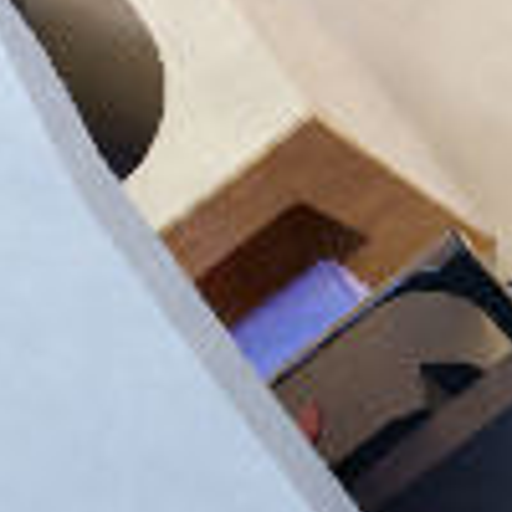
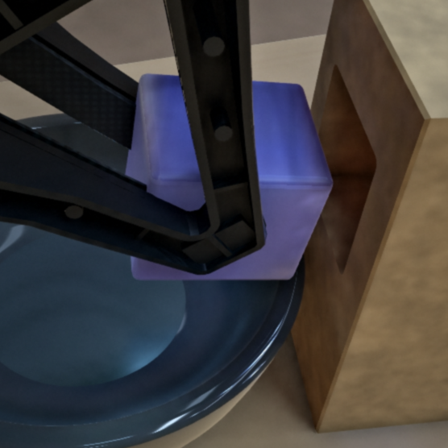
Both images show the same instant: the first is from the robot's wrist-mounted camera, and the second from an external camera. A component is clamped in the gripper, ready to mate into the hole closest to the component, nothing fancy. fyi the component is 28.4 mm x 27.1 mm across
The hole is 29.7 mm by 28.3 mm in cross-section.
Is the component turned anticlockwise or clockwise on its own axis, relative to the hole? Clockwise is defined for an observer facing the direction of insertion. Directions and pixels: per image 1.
clockwise
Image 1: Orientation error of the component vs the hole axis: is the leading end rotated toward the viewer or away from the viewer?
away
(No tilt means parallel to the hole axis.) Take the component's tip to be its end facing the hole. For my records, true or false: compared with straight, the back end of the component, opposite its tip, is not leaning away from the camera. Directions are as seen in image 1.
True
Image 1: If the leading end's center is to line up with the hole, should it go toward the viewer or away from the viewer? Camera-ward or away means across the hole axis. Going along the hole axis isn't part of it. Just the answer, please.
toward
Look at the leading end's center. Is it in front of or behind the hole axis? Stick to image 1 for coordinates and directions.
behind
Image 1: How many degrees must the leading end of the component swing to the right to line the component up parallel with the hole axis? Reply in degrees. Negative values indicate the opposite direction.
-0.9
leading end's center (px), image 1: [280, 342]
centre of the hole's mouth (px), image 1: [252, 287]
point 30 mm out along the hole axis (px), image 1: [381, 480]
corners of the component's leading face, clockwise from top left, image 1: [151, 381], [326, 251], [396, 306], [240, 419]
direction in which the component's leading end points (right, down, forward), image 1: [-0.49, -0.68, 0.54]
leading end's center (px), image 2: [298, 182]
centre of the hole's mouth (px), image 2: [338, 170]
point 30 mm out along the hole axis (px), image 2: [179, 175]
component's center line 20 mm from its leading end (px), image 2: [197, 179]
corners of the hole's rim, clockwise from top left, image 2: [335, 60], [378, 162], [341, 278], [308, 175]
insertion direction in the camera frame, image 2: [0.98, -0.04, 0.18]
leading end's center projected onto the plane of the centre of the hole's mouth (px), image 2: [330, 181]
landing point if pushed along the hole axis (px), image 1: [254, 303]
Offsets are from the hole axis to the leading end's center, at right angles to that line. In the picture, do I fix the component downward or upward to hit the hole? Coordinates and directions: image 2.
Fix it upward in the picture.
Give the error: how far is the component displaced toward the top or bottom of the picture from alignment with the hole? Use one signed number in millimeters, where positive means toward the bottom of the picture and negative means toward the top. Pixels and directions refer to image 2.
+2.2 mm
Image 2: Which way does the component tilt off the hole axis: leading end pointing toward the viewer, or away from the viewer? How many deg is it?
away, 4.3°
